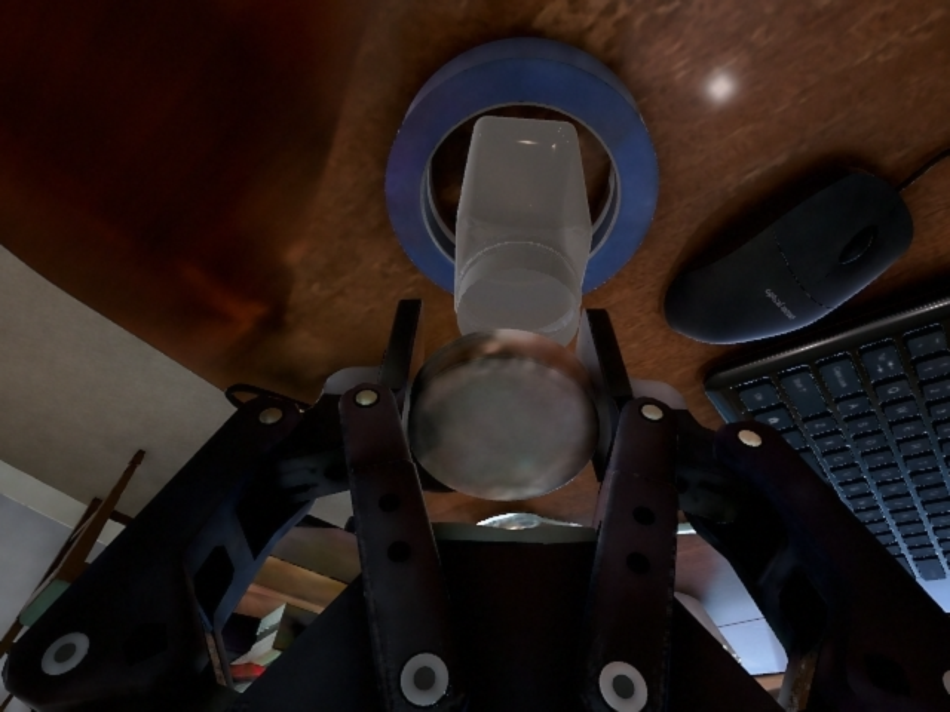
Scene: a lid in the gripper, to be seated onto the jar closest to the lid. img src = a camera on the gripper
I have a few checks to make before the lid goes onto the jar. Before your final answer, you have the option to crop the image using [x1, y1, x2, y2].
[320, 190, 690, 560]
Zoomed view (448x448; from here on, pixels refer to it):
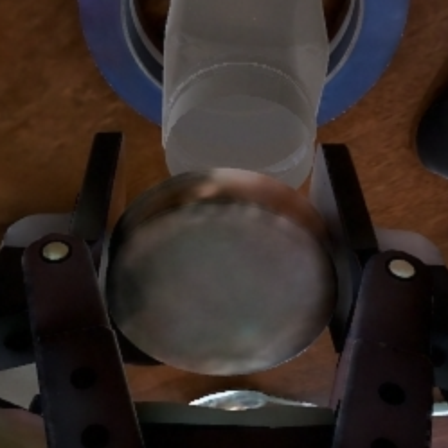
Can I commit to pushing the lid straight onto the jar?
No. Swing the lid's rear end 9.4° to the far side, pivoting on its leading end. Shift the lid 3 mm right and 3 mm to the far side. Then push it straight on.
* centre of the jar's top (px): (238, 157)
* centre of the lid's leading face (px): (220, 262)
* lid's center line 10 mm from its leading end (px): (219, 296)
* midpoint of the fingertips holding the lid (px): (217, 167)
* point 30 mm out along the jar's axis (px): (236, 248)
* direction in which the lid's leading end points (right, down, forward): [0.06, -0.56, 0.83]
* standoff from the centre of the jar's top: 37 mm
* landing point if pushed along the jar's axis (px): (225, 148)
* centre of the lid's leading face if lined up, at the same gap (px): (236, 271)
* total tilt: 9.5°
